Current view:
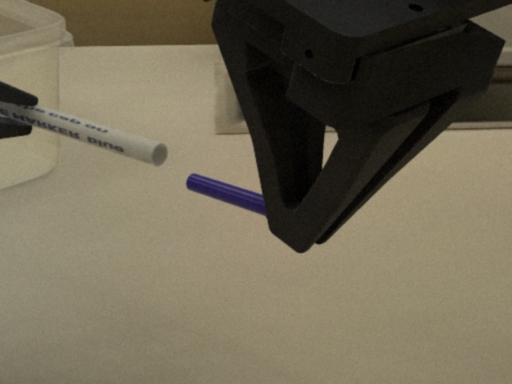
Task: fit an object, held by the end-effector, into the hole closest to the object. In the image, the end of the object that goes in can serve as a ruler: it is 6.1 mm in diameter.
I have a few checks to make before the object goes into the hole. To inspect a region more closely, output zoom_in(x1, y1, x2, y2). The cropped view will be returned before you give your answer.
zoom_in(130, 100, 300, 270)
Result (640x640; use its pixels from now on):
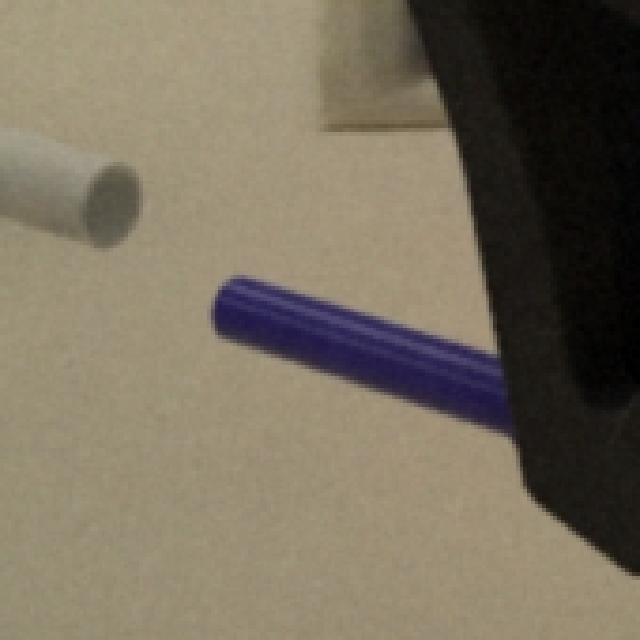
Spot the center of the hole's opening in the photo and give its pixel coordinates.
(110, 206)
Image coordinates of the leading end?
(235, 308)
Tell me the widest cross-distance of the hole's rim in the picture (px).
75
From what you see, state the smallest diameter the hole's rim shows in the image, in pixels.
50
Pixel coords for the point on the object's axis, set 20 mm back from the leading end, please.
(396, 361)
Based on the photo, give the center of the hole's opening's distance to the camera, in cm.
44.1 cm
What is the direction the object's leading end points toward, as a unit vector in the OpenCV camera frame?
[-0.73, -0.23, 0.64]
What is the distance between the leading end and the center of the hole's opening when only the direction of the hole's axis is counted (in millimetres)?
15.1
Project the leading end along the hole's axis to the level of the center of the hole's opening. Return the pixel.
(115, 268)
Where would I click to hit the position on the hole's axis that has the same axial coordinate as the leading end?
(231, 245)
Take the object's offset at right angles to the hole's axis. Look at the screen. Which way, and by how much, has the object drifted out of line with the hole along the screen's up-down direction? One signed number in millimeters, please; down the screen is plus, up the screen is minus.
+5.3 mm
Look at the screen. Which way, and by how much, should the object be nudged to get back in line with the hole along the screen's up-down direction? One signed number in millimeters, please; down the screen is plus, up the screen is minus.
-5.3 mm
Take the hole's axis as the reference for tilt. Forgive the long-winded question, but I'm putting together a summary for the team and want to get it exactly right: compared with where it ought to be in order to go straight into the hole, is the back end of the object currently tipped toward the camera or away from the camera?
Toward
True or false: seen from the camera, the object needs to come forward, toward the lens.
True
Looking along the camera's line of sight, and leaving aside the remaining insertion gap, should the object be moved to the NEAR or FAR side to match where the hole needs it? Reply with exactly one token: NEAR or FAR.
NEAR
